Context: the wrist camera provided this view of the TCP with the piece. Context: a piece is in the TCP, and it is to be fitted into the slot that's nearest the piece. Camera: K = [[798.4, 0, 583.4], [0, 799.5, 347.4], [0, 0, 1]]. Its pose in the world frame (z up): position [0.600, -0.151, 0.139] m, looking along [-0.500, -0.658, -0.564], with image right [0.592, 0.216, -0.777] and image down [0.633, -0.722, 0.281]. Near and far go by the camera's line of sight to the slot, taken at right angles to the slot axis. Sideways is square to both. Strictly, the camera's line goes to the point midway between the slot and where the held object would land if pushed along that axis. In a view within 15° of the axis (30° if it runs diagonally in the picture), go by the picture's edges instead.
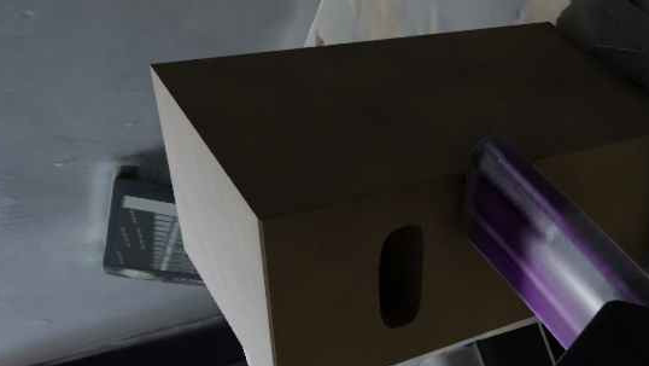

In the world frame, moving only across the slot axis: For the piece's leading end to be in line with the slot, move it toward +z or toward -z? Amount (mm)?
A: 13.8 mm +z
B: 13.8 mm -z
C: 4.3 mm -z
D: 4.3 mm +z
A
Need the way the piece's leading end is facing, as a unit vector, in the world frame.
[-1.00, 0.06, 0.01]
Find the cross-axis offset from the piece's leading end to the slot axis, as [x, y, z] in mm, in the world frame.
[0.0, -18.6, 13.8]
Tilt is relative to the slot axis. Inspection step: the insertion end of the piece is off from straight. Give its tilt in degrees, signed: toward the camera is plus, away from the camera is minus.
3°
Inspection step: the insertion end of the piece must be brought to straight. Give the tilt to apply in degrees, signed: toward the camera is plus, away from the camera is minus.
-3°
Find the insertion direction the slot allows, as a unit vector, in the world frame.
[-1.00, 0.00, 0.00]
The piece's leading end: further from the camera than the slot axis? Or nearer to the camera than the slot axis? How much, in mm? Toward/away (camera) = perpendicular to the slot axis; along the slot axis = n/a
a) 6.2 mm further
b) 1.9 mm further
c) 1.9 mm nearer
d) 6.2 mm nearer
d
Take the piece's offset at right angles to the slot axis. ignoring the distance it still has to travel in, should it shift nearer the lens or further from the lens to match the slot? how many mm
further from the lens, 6.2 mm
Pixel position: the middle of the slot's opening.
[401, 279]
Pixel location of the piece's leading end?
[480, 187]
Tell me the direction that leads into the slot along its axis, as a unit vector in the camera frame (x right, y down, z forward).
[-0.59, -0.63, 0.50]
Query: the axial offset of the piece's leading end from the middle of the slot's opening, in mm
1.6 mm
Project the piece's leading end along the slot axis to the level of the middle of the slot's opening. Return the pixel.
[476, 183]
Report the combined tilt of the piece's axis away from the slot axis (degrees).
4°
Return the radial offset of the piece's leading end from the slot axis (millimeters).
23.2 mm
